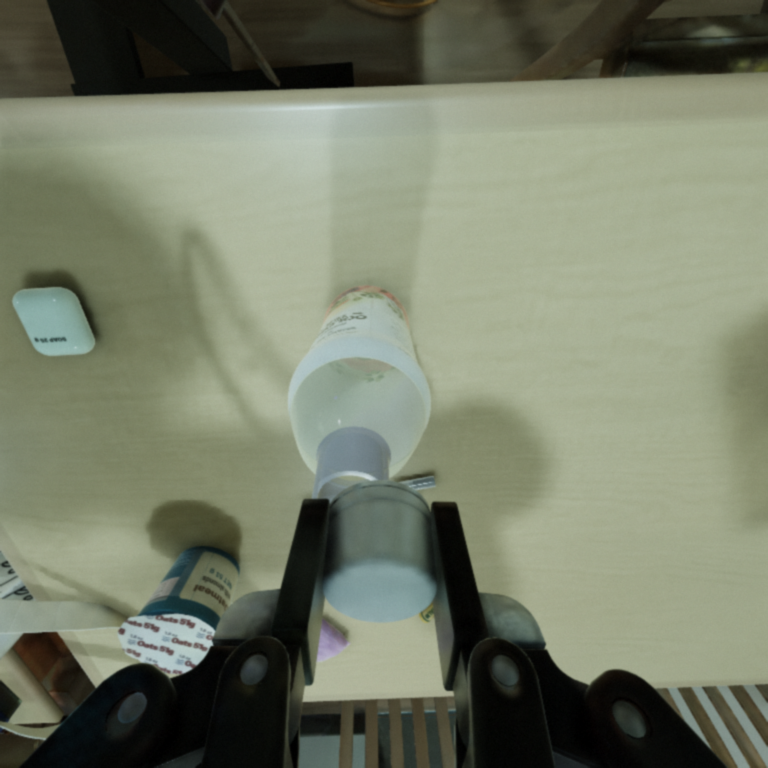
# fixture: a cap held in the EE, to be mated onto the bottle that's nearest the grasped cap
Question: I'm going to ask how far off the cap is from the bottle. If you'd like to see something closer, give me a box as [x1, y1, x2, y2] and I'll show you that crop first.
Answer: [250, 410, 470, 630]
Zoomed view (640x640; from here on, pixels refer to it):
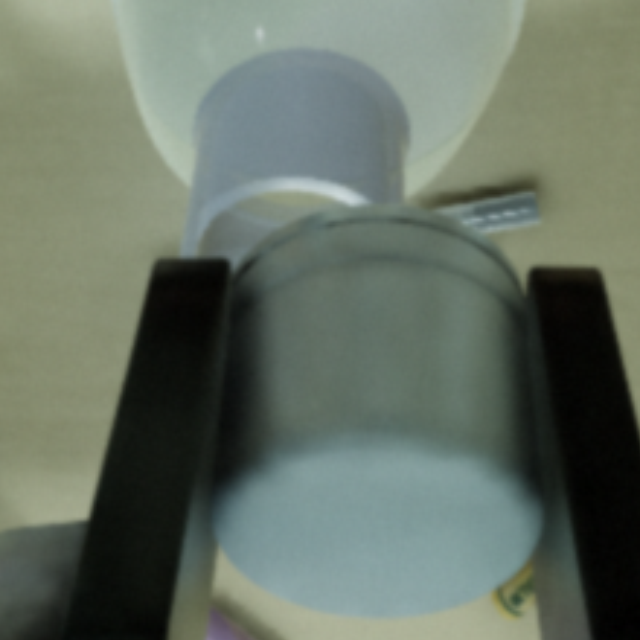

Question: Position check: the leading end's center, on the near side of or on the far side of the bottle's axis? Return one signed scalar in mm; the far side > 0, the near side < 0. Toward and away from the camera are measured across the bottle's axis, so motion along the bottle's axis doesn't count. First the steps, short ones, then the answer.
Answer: Leading end at x=374, y=305, bottle at x=295, y=269
Gap along the axis ≈ 3.6 mm
Pushed straight on, it lands at x=374, y=280
Its miss has a component of 8.8 px to the far side
Scale that way ≈ 7.02 px/mm
Offset = 8.8 / 7.02 = 1.3 mm
Answer: 1.3

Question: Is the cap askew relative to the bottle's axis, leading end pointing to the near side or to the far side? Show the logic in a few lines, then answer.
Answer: Leading end at x=374, y=305
20 mm back along its center line: x=371, y=492
If it were straight, that would be at x=375, y=477
The difference has a component of 16.3 px to the far side
At about 7.6 px/mm, that's 16.3 / 7.6 = 2.1 mm
Its back end leans asin(2.1 / 20) = 6° that way, so its leading end points to the near side
Answer: near side

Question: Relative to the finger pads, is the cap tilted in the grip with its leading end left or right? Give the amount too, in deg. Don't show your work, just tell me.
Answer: 0°
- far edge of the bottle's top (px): x=293, y=354
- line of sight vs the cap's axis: 52°
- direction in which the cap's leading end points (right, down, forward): [0.00, -0.52, 0.85]
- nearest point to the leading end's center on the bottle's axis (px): x=292, y=294
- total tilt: 6°
